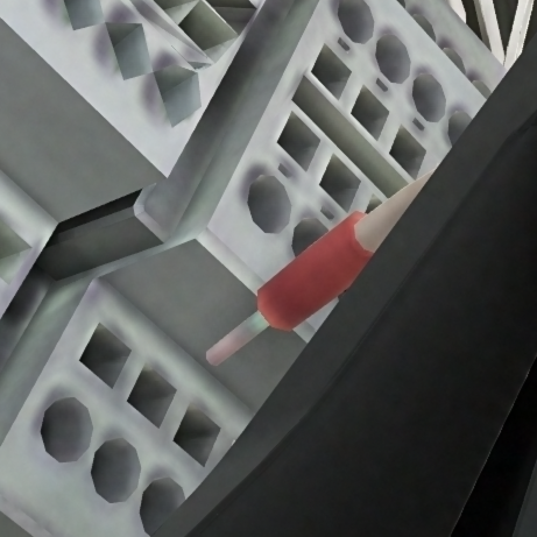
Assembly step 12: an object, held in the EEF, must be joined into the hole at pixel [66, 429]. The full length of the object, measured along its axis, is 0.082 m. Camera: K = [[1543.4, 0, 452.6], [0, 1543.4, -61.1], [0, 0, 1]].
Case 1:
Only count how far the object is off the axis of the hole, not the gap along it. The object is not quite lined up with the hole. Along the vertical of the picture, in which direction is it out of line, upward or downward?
Upward
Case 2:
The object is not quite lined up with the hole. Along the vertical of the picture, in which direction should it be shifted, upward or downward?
Downward
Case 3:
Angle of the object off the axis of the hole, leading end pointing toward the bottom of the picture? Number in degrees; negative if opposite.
14
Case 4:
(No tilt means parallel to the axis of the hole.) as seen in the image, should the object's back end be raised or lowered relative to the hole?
it should be lowered.
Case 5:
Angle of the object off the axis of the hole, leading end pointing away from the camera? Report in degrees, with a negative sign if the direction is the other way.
3
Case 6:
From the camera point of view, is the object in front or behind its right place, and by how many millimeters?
Behind, 5.8 mm
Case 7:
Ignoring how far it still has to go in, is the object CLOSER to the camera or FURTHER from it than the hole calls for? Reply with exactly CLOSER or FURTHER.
FURTHER
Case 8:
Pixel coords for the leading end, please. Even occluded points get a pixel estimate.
[212, 357]
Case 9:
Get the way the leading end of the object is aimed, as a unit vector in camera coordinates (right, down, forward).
[-0.64, 0.56, 0.53]
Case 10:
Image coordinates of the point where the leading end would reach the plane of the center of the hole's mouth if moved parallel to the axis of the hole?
[123, 383]
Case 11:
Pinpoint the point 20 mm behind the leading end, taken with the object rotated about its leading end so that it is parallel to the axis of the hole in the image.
[423, 296]
